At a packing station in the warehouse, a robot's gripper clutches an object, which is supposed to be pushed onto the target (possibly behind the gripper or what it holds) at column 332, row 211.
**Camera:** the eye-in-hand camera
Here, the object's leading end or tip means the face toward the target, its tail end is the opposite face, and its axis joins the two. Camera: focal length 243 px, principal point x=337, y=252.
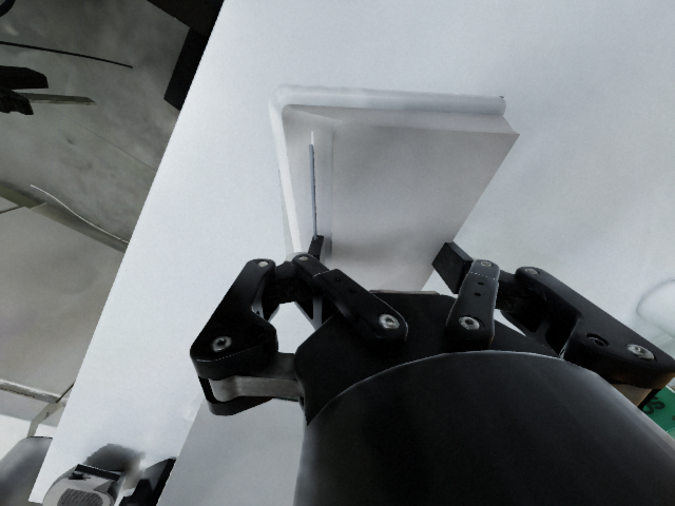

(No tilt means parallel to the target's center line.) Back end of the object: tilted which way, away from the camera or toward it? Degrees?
Away from the camera, 23°
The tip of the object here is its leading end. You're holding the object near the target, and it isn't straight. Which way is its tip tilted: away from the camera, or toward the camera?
toward
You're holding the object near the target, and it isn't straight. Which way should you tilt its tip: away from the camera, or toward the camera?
away
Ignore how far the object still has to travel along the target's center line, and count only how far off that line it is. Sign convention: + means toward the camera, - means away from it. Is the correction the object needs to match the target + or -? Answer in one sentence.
The correction is -.
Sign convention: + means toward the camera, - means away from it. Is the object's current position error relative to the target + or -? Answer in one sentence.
The error is +.
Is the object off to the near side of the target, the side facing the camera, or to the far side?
near
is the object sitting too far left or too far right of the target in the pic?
too far right
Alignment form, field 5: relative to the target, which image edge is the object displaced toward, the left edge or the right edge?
Right edge
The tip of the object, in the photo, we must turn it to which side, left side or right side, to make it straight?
left
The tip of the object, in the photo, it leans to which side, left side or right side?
right
